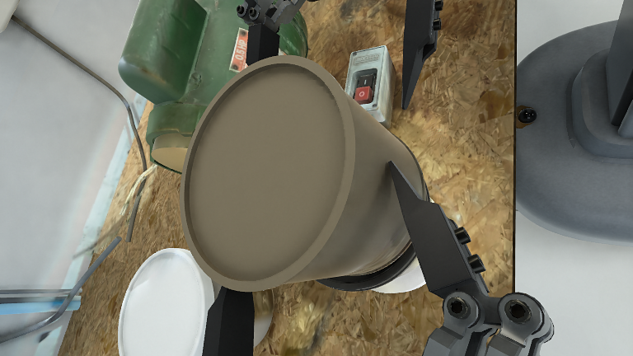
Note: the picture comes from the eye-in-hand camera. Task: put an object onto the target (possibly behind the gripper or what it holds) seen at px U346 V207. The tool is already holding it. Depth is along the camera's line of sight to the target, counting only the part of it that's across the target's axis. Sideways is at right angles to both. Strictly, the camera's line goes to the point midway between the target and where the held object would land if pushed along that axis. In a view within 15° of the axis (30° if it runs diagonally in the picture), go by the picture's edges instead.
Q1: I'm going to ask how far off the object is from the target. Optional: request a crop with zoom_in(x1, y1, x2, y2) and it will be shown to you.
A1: zoom_in(180, 40, 490, 350)
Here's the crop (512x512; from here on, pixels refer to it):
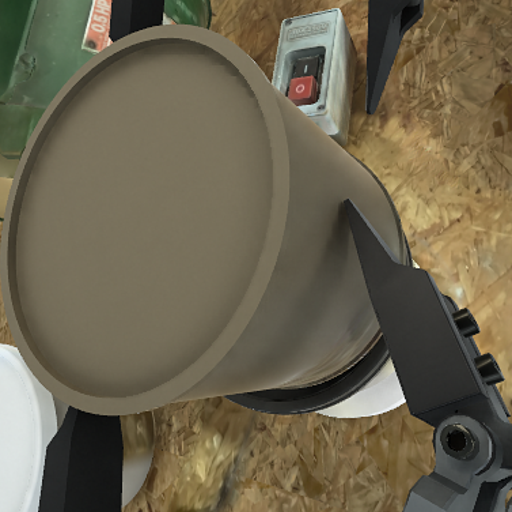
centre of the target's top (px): (274, 276)
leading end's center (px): (278, 259)
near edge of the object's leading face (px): (389, 323)
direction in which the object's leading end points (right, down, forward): [0.56, 0.20, 0.80]
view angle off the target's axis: 26°
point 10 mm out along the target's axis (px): (265, 271)
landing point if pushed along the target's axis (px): (293, 268)
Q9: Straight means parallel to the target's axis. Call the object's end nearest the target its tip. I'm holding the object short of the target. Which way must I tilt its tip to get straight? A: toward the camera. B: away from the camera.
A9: B
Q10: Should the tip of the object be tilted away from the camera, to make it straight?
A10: Yes
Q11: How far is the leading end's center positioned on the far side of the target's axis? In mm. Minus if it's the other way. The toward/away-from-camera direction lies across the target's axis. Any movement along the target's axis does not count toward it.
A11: -6.4
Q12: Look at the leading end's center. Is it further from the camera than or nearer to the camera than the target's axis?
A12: nearer
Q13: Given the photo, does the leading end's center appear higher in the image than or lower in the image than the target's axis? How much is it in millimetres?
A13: 7.6 mm higher
